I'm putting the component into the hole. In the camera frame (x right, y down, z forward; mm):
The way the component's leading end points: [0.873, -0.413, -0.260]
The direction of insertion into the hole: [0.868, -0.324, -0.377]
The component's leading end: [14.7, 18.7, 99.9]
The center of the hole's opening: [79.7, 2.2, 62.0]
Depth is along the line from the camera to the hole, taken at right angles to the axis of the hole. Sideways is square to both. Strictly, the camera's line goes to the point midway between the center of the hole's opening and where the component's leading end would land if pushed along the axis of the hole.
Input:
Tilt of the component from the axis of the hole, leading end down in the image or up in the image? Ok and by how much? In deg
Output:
up, 6°
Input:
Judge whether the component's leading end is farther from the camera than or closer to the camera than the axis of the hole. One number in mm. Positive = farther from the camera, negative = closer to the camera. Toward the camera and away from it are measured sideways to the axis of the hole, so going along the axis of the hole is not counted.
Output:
7.5
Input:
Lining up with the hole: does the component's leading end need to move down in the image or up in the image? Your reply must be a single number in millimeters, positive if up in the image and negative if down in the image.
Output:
-9.8
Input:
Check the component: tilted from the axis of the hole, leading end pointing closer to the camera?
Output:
no
